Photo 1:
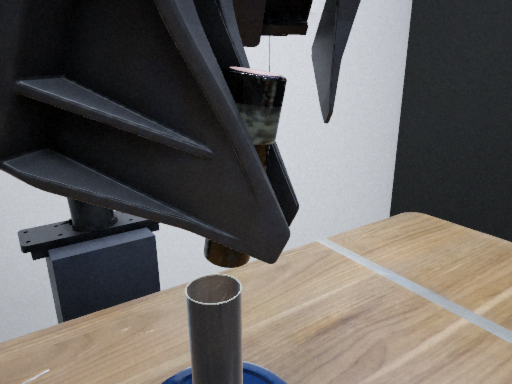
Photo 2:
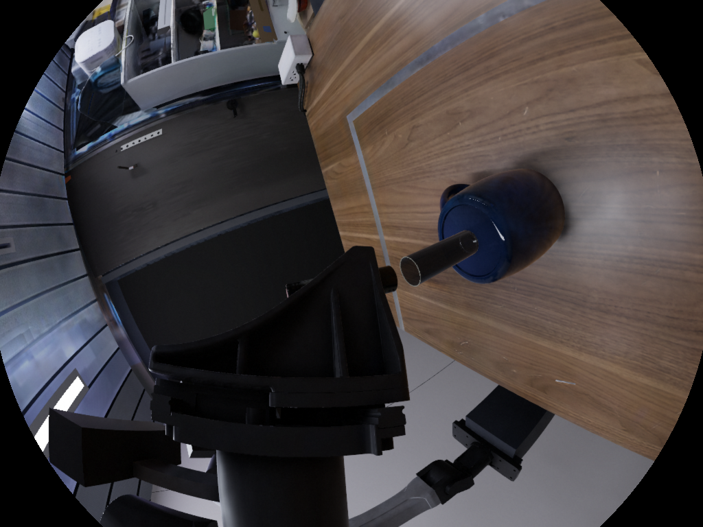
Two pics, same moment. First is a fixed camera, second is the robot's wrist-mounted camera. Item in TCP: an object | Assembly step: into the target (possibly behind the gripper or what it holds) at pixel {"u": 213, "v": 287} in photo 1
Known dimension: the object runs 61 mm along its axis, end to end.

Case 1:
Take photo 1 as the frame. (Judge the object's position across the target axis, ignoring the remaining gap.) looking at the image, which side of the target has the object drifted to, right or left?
right
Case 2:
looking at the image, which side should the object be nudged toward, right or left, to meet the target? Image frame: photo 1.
left
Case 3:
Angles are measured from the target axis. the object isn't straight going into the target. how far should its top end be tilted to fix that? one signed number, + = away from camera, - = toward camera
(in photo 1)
+6°
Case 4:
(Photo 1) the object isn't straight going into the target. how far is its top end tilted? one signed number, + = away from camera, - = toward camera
-6°
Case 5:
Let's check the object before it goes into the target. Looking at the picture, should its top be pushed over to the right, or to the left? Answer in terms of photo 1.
Left
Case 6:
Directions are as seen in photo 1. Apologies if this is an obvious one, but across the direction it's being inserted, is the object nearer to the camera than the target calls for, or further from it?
further
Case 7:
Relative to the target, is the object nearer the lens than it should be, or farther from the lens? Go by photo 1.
Farther
